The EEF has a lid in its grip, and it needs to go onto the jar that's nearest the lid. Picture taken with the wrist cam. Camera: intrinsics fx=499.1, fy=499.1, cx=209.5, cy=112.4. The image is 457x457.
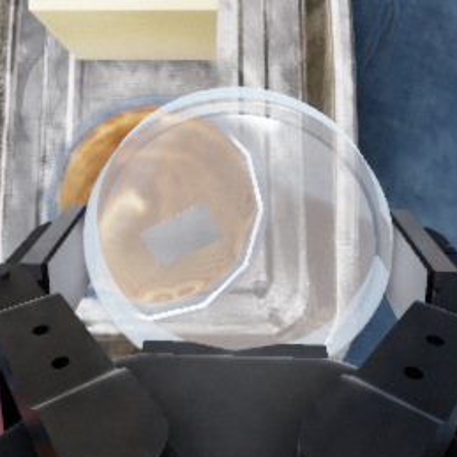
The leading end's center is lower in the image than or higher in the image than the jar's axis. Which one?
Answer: lower

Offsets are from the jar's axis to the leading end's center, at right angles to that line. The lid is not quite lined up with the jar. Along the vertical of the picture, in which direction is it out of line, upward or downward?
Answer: Downward

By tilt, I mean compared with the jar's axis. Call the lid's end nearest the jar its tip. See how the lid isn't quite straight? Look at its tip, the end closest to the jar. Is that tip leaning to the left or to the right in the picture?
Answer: Right

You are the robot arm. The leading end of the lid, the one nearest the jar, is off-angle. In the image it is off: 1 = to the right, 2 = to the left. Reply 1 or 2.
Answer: 1

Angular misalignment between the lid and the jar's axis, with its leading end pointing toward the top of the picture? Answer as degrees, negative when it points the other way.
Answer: 21

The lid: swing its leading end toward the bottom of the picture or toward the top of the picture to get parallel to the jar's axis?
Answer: down

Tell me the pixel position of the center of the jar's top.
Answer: (153, 205)

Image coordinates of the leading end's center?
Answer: (236, 226)

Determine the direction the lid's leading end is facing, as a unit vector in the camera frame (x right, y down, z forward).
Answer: [0.06, -0.21, 0.97]

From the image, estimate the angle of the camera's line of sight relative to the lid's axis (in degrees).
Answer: 25

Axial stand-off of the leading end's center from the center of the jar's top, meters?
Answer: Hard to tell from nearly end-on: roughly 0.0120 to 0.0310 m. A look from the side would help.

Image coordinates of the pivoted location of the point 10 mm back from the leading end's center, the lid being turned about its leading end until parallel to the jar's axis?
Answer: (238, 229)

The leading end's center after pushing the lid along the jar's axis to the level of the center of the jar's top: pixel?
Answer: (230, 220)
